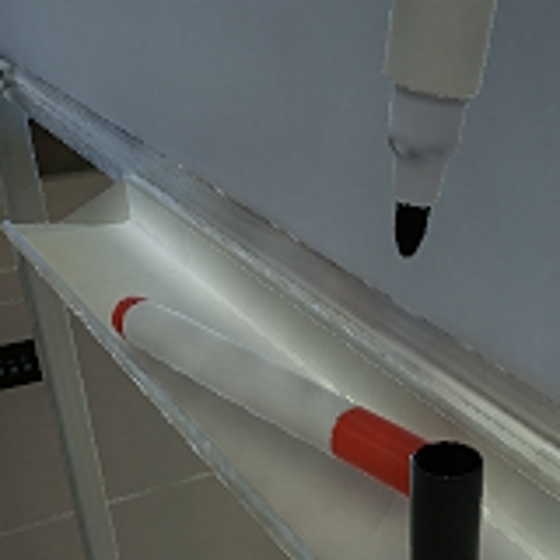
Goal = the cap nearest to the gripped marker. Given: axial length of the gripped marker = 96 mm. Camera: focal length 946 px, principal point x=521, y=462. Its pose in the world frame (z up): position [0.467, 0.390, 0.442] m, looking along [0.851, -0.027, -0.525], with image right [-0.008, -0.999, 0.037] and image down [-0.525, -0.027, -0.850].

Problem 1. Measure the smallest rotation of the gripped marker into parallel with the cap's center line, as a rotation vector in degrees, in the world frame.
[-10, 0, 0]
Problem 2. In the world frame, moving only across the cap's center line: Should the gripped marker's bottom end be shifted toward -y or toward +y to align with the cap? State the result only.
-y
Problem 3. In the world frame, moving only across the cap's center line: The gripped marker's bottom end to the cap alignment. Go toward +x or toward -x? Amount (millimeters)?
5 mm +x
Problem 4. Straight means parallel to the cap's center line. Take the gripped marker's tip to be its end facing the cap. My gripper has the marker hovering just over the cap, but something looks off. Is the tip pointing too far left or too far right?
Too far left.
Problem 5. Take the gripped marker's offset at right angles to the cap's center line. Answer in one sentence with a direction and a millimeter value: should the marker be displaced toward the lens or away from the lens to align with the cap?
It should be displaced 4 mm away from the lens.
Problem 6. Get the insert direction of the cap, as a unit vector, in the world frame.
[0.00, 0.00, -1.00]
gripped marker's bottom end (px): x=405, y=256
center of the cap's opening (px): x=446, y=459
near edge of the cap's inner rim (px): x=447, y=476
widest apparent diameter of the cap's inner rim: 63 px
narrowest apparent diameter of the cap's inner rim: 32 px
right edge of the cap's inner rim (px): x=478, y=458
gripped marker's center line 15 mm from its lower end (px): x=424, y=131
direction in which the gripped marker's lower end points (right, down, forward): [-0.20, 0.84, 0.51]
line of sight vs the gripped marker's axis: 69.9 degrees
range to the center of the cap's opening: 13.6 cm
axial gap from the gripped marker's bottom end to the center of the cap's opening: 32 mm
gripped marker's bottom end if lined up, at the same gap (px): x=445, y=245
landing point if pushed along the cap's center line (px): x=411, y=476
